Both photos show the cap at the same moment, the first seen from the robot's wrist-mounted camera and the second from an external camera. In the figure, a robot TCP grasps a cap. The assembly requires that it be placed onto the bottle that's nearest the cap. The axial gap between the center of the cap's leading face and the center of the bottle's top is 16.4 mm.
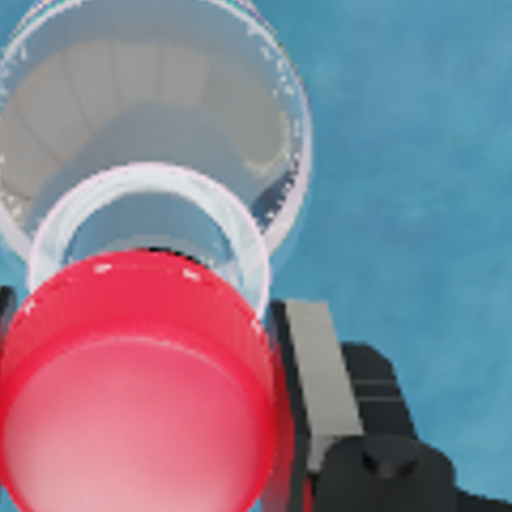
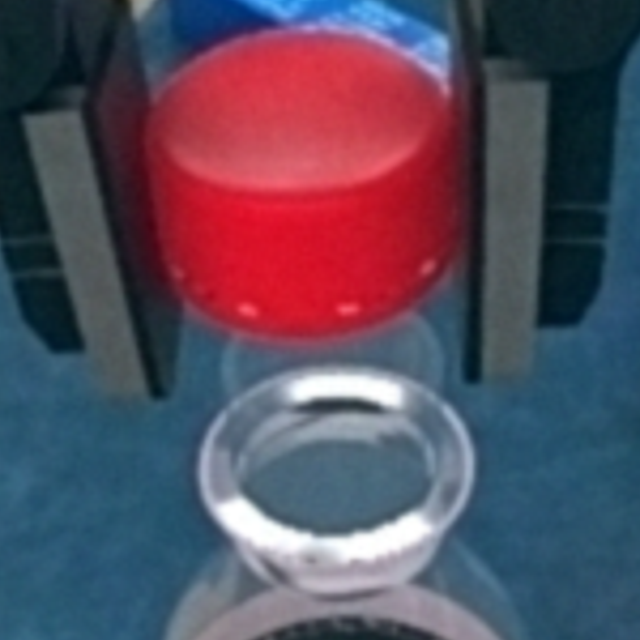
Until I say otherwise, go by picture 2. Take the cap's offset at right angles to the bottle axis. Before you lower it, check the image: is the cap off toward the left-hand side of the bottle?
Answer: Yes

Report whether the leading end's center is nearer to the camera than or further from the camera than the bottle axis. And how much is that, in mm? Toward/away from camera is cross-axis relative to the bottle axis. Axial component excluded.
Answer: Further, 1.6 mm

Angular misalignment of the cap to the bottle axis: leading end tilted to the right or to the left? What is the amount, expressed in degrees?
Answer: Right, 1°

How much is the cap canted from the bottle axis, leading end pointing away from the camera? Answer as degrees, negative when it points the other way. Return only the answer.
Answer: 4

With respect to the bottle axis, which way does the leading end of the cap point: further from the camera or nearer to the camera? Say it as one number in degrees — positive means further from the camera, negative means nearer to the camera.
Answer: 4

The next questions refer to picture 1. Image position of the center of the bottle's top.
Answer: (151, 328)

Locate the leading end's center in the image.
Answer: (136, 372)

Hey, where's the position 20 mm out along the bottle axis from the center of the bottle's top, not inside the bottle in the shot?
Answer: (153, 399)

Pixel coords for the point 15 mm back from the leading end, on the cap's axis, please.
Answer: (133, 443)

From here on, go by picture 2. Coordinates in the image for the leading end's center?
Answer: (308, 235)

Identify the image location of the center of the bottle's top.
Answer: (332, 359)

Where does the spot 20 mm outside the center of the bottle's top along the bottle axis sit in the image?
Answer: (325, 215)

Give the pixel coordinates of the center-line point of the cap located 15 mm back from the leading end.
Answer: (298, 120)

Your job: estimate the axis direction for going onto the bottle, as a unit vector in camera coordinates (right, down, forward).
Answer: [0.05, 0.69, 0.72]

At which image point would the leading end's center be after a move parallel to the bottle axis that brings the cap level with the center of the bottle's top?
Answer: (315, 350)

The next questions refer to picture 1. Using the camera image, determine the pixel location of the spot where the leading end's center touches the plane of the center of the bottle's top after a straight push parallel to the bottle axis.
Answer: (136, 316)
